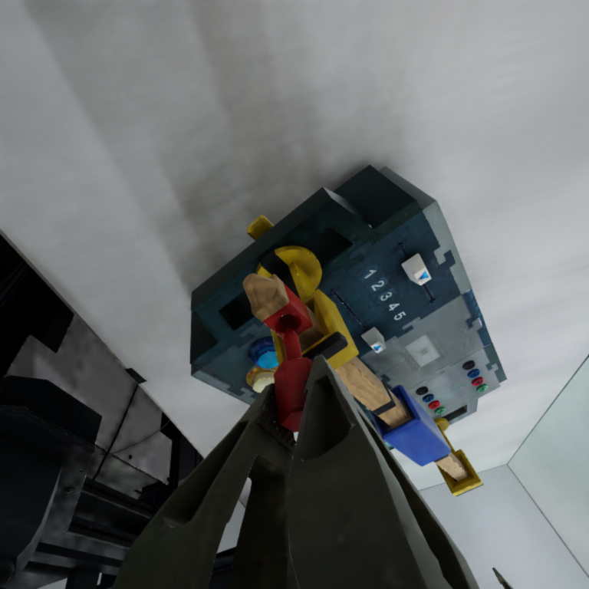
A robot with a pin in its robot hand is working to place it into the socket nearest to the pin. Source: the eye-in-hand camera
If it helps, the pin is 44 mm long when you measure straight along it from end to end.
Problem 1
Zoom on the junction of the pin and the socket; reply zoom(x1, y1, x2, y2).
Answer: zoom(240, 260, 340, 360)
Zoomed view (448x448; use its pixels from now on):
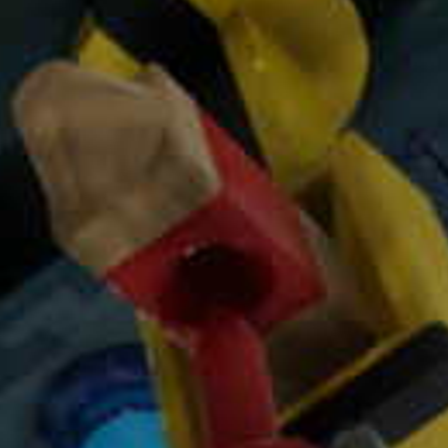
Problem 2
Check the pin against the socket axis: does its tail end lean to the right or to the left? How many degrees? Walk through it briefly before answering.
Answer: Leading end at (221, 316)
10 mm back along its center line: (234, 391)
If it were straight, that would be at (242, 388)
The difference has a component of 8.5 px to the left
At about 10.23 px/mm, that's 8.5 / 10.23 = 0.8 mm
Its tail end leans asin(0.8 / 10) = 5° that way, so its leading end points to the right
Final answer: left, 5°
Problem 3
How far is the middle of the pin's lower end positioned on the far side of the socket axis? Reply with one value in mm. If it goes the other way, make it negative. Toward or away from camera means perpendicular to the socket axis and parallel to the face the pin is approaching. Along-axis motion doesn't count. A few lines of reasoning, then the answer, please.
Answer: Leading end at (221, 316), socket at (215, 286)
Gap along the axis ≈ 2.2 mm
Pushed straight in, it lands at (217, 301)
Its miss has a component of 14.1 px further from the camera
Scale that way ≈ 6.7 px/mm
Offset = 14.1 / 6.7 = 2.1 mm
Final answer: 2.1
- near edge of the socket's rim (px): (204, 248)
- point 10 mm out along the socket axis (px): (236, 357)
